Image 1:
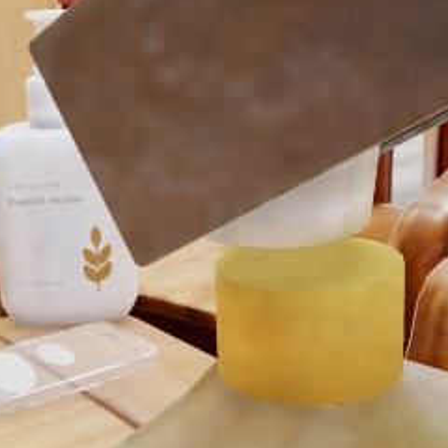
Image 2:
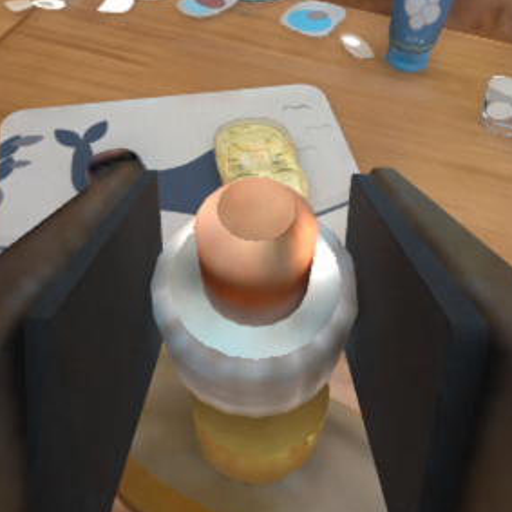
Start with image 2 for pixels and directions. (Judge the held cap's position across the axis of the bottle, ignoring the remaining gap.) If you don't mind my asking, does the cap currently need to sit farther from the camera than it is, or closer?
closer
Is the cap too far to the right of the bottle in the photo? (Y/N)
N
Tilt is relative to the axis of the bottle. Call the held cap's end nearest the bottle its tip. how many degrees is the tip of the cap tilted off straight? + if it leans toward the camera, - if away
-7.8°
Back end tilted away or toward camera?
toward
